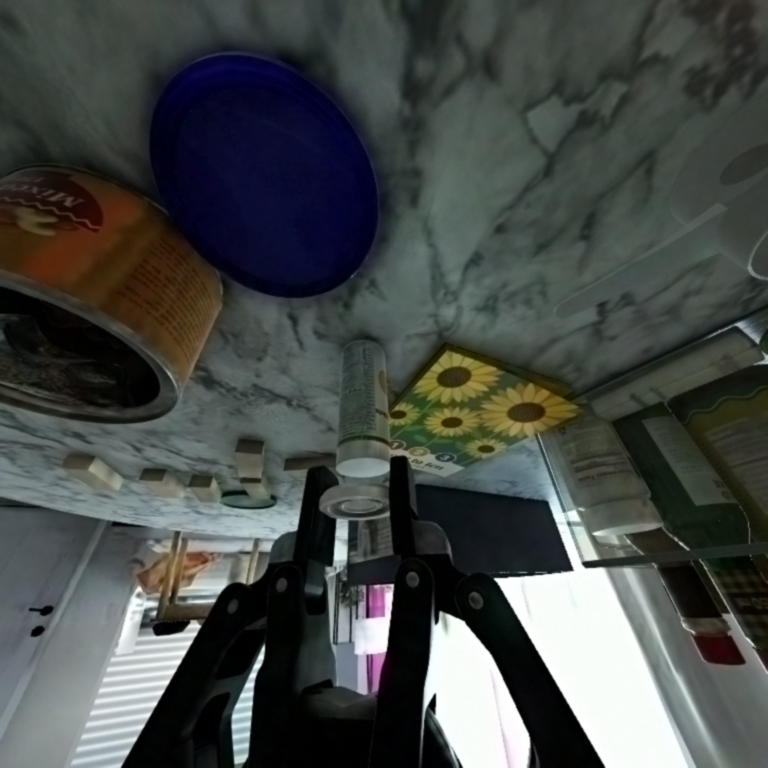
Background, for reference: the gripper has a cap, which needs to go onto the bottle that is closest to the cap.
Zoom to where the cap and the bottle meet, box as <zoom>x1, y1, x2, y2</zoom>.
<zoom>280, 400, 430, 550</zoom>
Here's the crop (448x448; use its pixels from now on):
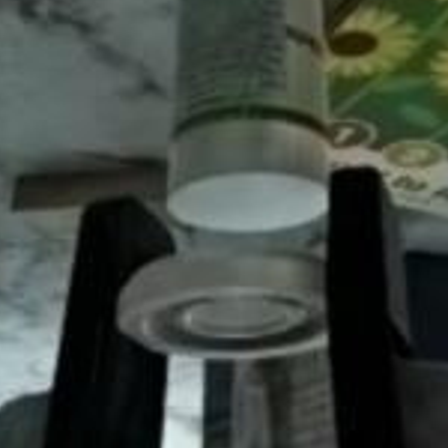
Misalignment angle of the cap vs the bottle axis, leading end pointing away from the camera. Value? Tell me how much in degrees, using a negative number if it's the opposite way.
3
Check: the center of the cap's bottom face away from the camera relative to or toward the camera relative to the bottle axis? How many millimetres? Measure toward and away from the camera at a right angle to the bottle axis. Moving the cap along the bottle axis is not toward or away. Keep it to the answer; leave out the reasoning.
toward, 17.8 mm
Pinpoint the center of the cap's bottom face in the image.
(238, 285)
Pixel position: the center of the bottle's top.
(250, 205)
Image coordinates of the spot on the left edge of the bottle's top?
(166, 206)
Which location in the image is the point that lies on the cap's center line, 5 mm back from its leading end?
(238, 321)
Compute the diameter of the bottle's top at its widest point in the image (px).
167 px
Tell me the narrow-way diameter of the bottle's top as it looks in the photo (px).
59 px
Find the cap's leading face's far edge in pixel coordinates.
(239, 319)
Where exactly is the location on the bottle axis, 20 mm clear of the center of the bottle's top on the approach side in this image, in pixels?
(250, 326)
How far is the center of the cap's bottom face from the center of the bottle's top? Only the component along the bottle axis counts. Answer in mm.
18.4 mm
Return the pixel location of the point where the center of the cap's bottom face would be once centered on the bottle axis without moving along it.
(250, 316)
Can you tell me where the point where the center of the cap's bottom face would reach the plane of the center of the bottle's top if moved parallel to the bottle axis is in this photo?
(239, 165)
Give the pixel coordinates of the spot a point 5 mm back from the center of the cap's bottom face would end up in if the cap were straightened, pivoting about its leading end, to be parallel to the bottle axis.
(238, 321)
